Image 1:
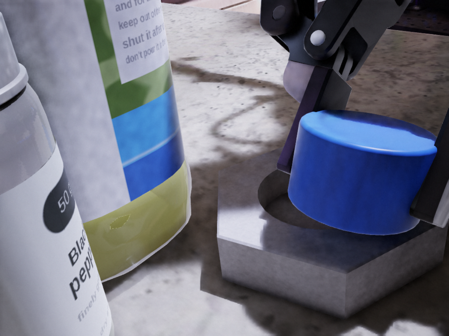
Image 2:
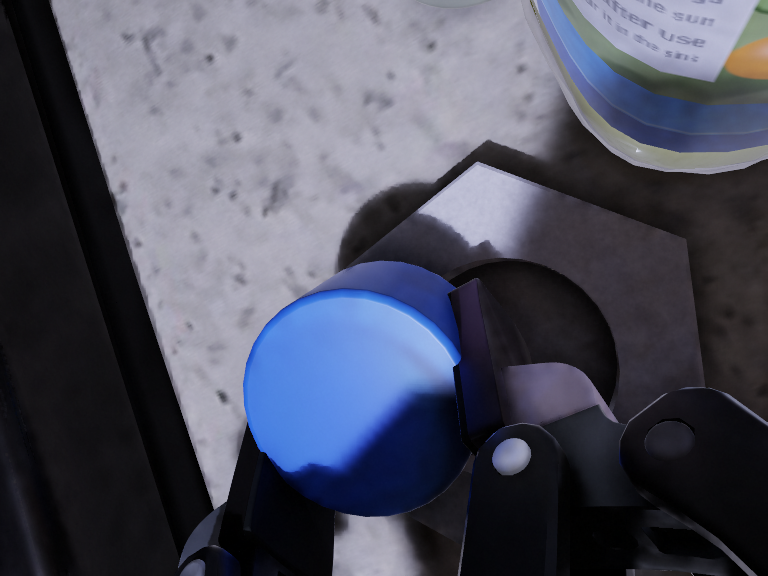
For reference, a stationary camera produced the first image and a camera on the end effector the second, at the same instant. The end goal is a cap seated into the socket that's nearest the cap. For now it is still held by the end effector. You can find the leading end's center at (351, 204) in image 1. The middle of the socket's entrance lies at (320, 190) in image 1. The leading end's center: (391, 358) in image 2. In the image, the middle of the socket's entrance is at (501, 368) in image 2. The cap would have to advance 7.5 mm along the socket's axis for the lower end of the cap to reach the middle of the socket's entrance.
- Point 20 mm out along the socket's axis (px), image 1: (320, 142)
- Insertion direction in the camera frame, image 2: [0.31, 0.01, 0.95]
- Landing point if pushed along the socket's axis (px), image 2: (401, 355)
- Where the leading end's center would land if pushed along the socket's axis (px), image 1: (350, 223)
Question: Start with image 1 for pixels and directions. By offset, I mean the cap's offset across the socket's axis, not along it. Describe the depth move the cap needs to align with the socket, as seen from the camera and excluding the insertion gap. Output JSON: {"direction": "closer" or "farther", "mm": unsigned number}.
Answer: {"direction": "farther", "mm": 19.1}
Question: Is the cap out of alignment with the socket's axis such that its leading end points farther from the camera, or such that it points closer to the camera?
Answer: Closer
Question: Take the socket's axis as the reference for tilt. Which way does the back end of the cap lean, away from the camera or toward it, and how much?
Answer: Away from the camera, 11 degrees.
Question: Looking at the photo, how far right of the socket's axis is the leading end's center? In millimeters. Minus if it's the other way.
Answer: 10.6
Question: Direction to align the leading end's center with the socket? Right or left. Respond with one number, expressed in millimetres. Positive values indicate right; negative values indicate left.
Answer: -10.6
